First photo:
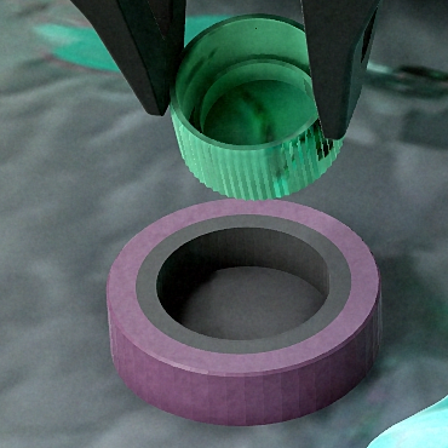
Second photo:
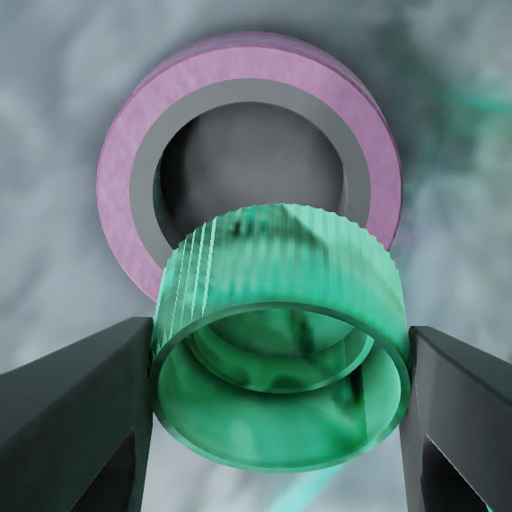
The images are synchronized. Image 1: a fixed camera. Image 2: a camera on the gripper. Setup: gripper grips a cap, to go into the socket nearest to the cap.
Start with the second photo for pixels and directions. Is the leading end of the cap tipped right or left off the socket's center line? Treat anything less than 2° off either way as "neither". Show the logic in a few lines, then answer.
Leading end at (281, 291)
10 mm back along its center line: (280, 349)
If it were straight, that would be at (282, 327)
The difference has a component of 1.0 px left
At about 8.19 px/mm, that's 1.0 / 8.19 = 0.1 mm
Its rear end leans asin(0.1 / 10) = 1° that way, so its leading end points right
Answer: neither
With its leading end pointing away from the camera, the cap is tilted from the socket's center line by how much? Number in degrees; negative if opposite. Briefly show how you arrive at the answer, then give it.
If it were straight, the cap would be seen about 26° from end-on
It's seen about 45° from end-on
Its rear end leans 45 - 26 = 19° away from the camera, so its leading end points towards the camera
Answer: -19
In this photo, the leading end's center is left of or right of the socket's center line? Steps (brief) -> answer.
Leading end at (281, 291), socket at (250, 196)
Gap along the axis ≈ 37.5 mm
Pushed straight in, it lands at (279, 196)
Its miss has a component of 28.9 px right
Scale that way ≈ 5.75 px/mm
Offset = 28.9 / 5.75 = 5.0 mm
Answer: Right
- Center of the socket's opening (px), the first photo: (243, 282)
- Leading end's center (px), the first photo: (262, 132)
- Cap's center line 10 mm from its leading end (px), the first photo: (256, 102)
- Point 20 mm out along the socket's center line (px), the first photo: (239, 202)
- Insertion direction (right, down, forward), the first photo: [0.05, 0.76, 0.65]
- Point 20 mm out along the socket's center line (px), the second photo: (247, 240)
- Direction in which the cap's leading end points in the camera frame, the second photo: [0.00, -0.58, 0.82]
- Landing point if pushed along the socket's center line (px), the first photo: (268, 285)
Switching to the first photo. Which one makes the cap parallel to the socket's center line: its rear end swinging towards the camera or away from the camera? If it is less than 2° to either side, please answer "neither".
Away
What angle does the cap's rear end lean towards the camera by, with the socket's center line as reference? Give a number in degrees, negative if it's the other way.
18
